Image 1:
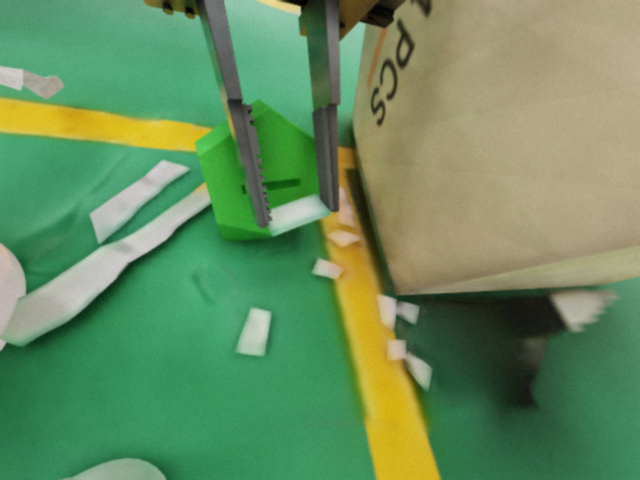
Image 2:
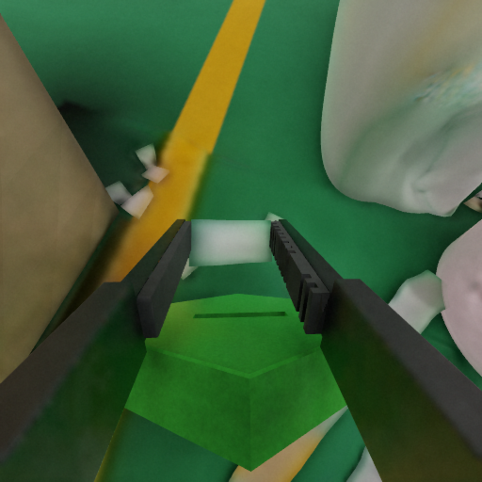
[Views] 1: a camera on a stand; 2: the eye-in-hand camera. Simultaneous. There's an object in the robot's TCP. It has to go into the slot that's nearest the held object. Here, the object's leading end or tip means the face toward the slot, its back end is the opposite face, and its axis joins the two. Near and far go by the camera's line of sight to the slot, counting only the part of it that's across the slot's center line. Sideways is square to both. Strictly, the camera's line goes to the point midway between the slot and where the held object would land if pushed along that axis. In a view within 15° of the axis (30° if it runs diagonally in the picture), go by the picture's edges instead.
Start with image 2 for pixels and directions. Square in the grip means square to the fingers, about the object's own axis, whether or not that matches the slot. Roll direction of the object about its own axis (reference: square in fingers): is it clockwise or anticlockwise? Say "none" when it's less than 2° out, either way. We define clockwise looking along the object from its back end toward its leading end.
anticlockwise

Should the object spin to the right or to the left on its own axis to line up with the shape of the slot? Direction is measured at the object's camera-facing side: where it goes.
left

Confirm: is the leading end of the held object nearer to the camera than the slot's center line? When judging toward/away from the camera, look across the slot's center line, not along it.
no

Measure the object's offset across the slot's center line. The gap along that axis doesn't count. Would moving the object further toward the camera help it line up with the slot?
Yes

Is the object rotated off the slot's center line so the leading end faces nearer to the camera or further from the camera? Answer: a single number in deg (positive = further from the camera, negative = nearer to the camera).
-1
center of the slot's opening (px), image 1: [273, 185]
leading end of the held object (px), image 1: [290, 203]
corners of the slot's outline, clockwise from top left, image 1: [241, 185], [300, 177], [300, 186], [242, 194]
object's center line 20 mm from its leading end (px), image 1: [303, 222]
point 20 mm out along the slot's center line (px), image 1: [283, 200]
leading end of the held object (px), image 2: [231, 265]
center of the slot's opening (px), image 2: [240, 314]
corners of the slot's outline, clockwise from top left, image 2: [194, 314], [284, 311], [288, 315], [192, 318]
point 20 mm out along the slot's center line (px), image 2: [240, 269]
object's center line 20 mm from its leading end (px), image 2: [230, 221]
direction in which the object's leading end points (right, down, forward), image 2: [0.02, 1.00, -0.06]
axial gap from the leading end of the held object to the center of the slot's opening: 21.9 mm
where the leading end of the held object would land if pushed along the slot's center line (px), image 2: [232, 313]
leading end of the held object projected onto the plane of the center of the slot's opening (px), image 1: [278, 187]

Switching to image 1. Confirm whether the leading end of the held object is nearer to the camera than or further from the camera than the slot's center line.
further

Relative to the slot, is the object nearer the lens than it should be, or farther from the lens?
Farther
